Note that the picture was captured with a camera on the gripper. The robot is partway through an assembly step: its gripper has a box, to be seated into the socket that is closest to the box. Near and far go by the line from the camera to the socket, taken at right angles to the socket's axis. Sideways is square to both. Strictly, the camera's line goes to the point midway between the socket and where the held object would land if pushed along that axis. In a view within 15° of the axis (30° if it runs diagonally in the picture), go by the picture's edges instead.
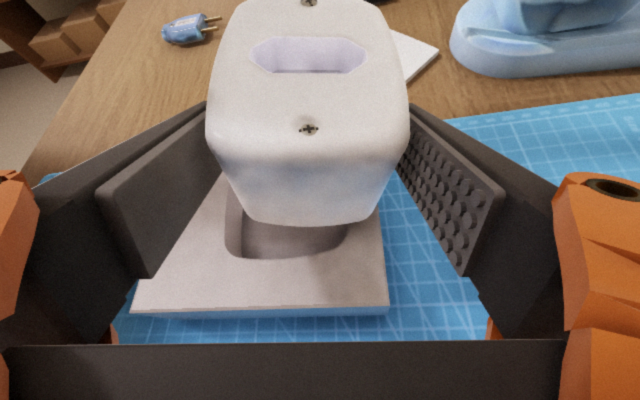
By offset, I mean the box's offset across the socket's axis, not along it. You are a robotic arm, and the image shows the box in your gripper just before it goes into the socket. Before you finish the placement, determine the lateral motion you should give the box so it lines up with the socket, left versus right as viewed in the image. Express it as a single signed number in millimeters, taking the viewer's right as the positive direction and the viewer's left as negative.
-16.0 mm

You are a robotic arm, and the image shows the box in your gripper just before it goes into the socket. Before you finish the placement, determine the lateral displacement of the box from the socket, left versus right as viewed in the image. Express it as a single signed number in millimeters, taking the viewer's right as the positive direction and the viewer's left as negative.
+16.0 mm

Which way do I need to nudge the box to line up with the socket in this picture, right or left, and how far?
Left, 16.0 mm

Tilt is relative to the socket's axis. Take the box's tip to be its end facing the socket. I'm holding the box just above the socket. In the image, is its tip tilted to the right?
No

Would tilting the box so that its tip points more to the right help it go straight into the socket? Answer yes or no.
yes

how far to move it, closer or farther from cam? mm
closer, 1.5 mm

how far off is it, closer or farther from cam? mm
farther, 1.5 mm

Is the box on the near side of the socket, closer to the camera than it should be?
No
